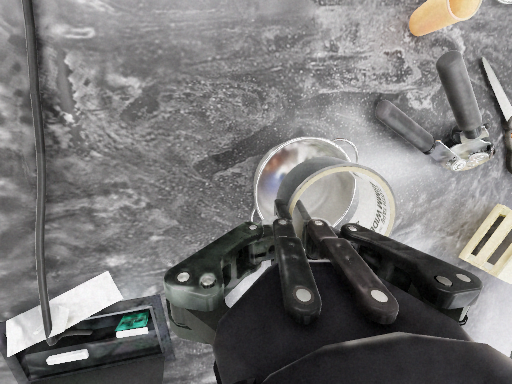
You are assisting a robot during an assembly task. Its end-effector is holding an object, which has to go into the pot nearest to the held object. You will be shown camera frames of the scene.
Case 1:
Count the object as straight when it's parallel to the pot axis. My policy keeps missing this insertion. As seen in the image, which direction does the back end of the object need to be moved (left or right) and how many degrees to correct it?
Right, 7 degrees
